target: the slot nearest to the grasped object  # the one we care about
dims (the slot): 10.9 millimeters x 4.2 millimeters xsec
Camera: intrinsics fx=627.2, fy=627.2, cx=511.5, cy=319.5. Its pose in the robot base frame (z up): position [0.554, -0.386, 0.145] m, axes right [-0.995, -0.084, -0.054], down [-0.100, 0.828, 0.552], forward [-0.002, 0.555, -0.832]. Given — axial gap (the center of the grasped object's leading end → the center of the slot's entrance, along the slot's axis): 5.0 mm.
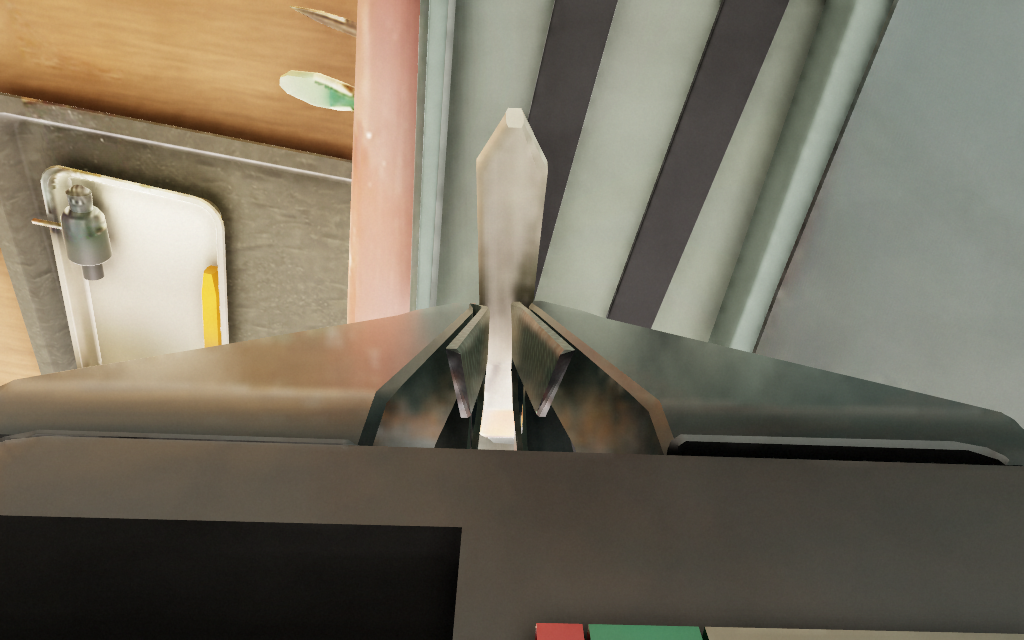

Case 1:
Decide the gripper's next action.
Swing the grasped object's tail end 6° to the near side, pivoting on its leading end. Turn it 4° clockwise, as seen from its tail end. Move the grasped object 3.0 mm right and 0.6 mm to the far side. Then guide it straight in.
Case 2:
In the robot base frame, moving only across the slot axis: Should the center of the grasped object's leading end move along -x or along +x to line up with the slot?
-x
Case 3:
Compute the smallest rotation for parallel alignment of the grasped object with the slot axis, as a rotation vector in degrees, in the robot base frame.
[-6, 0, 0]
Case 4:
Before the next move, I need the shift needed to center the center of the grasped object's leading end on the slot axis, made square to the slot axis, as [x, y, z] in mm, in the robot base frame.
[-3.0, -0.4, -0.5]
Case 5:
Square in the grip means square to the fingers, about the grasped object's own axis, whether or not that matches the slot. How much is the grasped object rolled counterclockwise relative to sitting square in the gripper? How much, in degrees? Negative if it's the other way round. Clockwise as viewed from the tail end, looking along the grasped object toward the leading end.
2
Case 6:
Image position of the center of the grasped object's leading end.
(498, 430)
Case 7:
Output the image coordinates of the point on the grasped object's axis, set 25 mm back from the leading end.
(501, 378)
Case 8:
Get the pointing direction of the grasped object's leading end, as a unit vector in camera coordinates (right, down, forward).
[-0.04, 0.55, 0.83]
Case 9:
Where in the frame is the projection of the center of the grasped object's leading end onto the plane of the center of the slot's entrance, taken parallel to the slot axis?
(498, 436)
